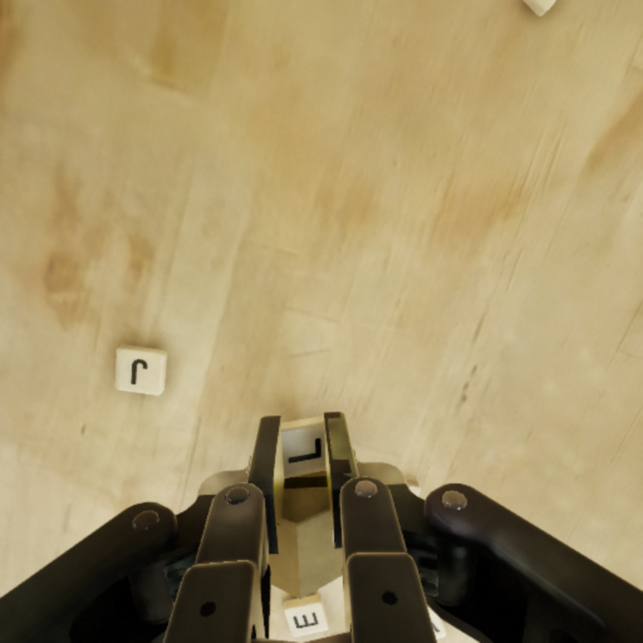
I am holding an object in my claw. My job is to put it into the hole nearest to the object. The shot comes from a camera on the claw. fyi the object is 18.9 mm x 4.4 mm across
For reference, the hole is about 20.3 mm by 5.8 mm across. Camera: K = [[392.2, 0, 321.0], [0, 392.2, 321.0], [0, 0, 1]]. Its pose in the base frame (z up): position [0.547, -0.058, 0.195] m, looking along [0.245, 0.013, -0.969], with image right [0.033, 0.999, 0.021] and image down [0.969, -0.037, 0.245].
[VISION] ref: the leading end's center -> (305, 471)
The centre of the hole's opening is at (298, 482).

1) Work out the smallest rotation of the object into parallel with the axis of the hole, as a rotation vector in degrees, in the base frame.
[0, 0, 0]
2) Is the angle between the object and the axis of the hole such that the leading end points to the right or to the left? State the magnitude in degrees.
0°
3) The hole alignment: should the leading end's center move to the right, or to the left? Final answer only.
Left
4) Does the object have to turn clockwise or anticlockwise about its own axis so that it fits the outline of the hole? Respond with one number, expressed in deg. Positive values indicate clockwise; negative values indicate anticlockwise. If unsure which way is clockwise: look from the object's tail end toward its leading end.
14
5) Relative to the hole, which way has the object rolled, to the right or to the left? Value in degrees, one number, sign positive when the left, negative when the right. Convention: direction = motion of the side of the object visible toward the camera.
-14
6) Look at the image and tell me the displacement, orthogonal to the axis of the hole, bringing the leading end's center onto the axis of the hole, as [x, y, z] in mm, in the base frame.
[0.0, -2.2, 3.8]
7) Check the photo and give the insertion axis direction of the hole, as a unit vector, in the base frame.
[1.00, 0.00, 0.00]
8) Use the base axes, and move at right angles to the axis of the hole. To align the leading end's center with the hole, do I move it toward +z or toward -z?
+z
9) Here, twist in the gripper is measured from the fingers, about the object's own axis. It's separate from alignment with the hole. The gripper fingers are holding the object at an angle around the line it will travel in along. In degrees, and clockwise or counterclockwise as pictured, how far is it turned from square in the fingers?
14 degrees, counterclockwise
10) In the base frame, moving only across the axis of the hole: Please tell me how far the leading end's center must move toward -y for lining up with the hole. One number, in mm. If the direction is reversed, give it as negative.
2.2
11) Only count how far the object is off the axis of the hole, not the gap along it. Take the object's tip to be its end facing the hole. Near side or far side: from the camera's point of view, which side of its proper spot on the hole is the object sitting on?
Far side
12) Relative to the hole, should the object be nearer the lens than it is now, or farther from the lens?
Nearer
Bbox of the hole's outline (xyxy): [267, 475, 329, 489]
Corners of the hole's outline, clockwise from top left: (269, 478), (328, 475), (329, 486), (267, 489)
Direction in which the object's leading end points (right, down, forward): [0.04, 0.97, 0.25]
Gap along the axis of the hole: 1.5 mm
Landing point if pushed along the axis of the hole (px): (305, 475)
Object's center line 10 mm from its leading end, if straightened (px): (304, 445)
